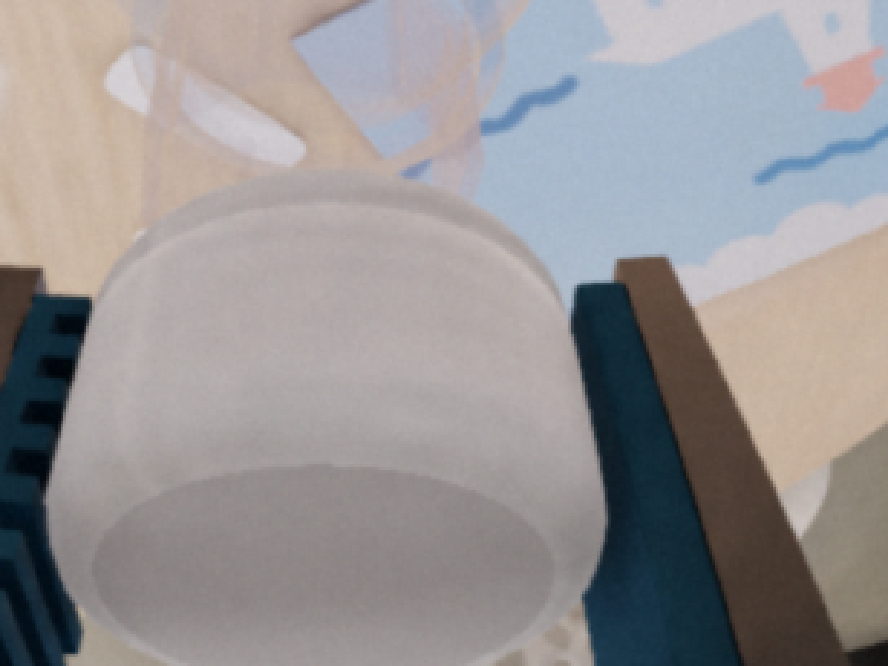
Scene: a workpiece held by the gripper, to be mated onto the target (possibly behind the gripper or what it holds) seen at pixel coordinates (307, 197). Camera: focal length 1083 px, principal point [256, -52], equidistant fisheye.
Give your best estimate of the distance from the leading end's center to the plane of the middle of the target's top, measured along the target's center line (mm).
12 mm
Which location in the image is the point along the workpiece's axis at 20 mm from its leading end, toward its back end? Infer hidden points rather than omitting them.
[323, 571]
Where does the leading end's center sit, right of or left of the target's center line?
Right
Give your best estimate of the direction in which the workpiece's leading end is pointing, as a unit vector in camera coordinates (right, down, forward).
[0.06, -0.43, 0.90]
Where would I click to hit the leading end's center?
[329, 332]
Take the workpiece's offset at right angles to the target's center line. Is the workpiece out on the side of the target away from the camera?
Yes
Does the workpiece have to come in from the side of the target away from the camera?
Yes
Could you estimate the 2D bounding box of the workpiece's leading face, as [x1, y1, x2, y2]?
[106, 155, 553, 465]
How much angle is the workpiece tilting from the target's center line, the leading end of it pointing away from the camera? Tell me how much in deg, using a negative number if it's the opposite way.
8
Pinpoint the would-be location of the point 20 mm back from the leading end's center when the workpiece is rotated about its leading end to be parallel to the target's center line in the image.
[319, 592]
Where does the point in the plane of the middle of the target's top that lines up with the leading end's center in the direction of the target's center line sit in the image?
[332, 211]
